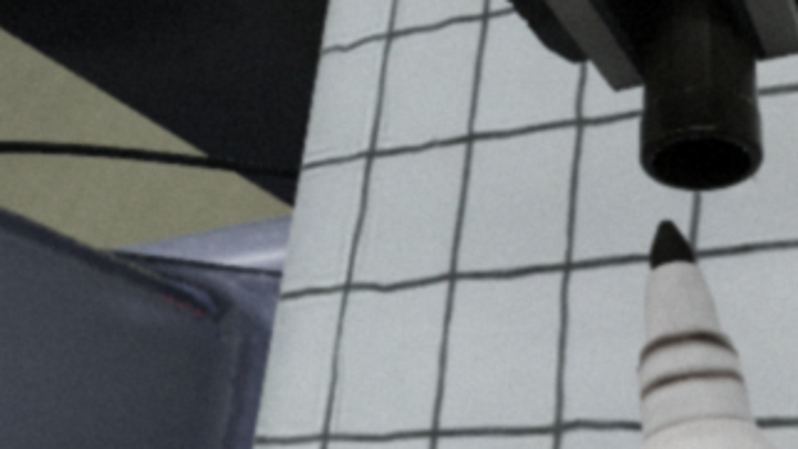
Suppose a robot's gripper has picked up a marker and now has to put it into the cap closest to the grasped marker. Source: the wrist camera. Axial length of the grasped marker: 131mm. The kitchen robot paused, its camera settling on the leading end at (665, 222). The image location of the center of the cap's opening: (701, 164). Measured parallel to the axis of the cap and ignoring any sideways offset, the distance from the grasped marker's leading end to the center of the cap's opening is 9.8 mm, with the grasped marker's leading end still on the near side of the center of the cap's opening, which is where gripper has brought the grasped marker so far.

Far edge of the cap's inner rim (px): (700, 187)
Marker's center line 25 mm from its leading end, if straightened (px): (666, 422)
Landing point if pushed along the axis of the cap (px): (665, 152)
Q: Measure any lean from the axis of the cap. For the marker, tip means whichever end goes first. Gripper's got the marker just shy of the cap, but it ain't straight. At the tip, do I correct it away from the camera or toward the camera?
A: Toward
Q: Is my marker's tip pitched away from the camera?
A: Yes.
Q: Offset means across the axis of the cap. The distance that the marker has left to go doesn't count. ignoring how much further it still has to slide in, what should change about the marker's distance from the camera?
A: make it farther
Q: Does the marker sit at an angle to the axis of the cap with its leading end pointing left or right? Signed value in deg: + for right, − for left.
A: -8
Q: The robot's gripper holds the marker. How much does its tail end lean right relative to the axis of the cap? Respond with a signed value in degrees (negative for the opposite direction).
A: 8
